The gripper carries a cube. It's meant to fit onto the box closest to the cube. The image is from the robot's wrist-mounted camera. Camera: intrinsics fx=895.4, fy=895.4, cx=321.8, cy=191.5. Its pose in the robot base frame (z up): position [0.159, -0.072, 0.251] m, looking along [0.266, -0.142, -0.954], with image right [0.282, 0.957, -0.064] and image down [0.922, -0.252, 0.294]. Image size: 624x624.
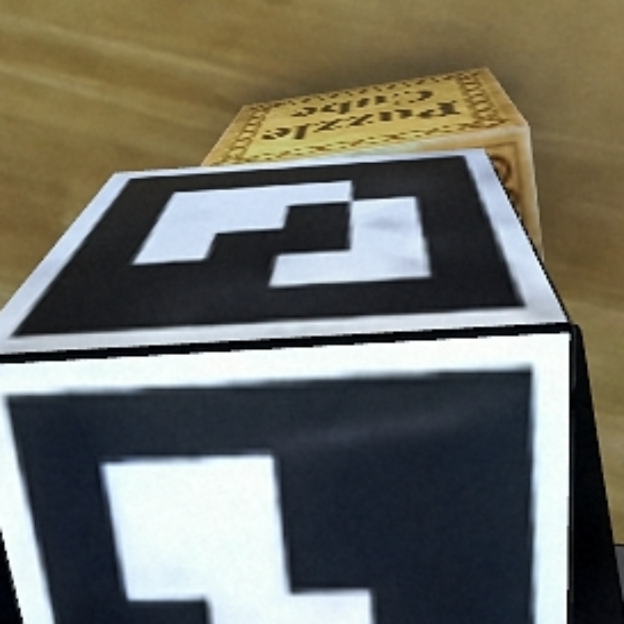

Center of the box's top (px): x=382, y=308
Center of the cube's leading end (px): x=313, y=328
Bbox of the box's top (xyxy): [188, 123, 565, 468]
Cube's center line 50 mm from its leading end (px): x=291, y=555
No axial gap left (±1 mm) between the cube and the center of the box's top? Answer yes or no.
No
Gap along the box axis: 18.3 mm
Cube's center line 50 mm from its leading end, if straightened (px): x=277, y=541
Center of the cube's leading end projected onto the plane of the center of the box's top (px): x=320, y=282
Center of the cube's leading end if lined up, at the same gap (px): x=382, y=356
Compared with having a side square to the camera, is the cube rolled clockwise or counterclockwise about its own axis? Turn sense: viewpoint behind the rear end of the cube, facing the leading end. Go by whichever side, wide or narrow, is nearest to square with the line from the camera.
Counterclockwise
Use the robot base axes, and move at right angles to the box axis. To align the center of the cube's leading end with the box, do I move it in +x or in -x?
+x
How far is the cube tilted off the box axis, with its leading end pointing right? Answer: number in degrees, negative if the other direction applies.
-2
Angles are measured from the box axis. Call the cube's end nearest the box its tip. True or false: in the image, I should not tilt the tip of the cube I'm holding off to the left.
True
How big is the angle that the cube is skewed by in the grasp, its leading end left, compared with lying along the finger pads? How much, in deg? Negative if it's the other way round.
+2
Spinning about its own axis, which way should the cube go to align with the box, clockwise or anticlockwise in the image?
It should go anticlockwise.
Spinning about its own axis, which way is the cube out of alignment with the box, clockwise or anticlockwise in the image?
It's out clockwise.
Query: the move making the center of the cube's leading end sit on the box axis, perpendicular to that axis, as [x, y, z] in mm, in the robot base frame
[7.4, 9.3, 0.0]
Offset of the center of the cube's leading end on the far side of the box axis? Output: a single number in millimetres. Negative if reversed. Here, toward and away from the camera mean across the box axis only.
-3.8
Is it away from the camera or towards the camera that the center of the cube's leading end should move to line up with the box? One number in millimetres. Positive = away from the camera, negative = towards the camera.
+3.8
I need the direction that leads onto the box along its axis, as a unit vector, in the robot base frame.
[0.00, 0.00, -1.00]
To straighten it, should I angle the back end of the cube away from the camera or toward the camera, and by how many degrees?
Toward the camera, 2 degrees
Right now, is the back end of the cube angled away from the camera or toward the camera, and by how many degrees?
Away from the camera, 2 degrees
